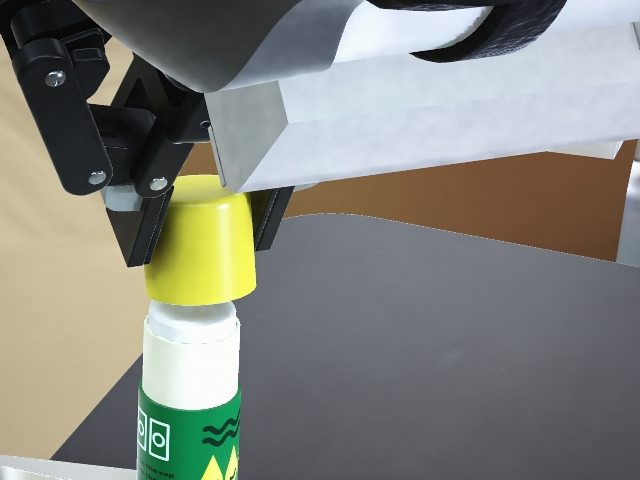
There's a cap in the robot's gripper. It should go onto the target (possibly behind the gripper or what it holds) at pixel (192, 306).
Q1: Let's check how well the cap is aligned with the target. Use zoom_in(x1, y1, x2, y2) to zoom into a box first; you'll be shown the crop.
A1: zoom_in(110, 160, 310, 360)
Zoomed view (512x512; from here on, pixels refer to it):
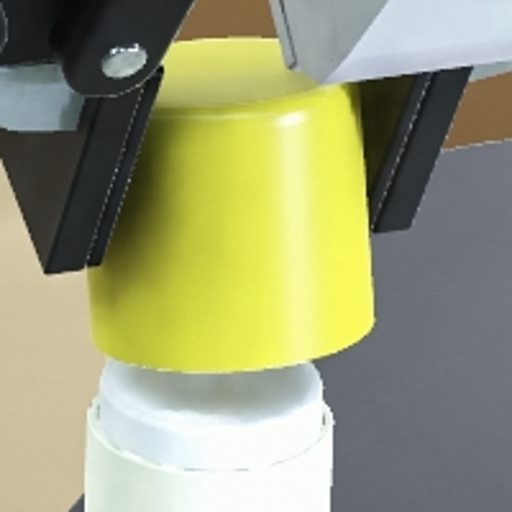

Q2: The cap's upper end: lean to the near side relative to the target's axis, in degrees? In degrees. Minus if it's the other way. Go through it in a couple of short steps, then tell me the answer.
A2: If it were straight, the cap would be seen about 63° from end-on
It's seen about 72° from end-on
Its upper end leans 72 - 63 = 9° to the far side, so its leading end points to the near side
Answer: -9

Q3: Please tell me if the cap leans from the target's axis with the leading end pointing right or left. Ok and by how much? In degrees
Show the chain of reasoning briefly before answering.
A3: Leading end at (232, 329)
20 mm back along its center line: (221, 155)
If it were straight, that would be at (239, 164)
The difference has a component of 17.7 px left
At about 9.19 px/mm, that's 17.7 / 9.19 = 1.9 mm
Its upper end leans asin(1.9 / 20) = 5° that way, so its leading end points right
Answer: Right, 5°

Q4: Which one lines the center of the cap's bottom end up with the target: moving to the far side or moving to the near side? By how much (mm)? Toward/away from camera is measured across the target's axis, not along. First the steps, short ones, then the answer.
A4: Leading end at (232, 329), target at (211, 376)
Gap along the axis ≈ 4.9 mm
Pushed straight on, it lands at (231, 368)
Its miss has a component of 7.7 px to the far side
Scale that way ≈ 4.11 px/mm
Offset = 7.7 / 4.11 = 1.9 mm
Answer: Near side, 1.9 mm
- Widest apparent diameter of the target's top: 223 px
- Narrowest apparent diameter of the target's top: 101 px
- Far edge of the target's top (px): (213, 325)
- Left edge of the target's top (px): (99, 371)
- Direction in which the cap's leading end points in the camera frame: [0.05, 0.96, 0.29]
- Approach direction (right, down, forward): [-0.05, 0.90, 0.43]
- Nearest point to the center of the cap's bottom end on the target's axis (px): (213, 336)
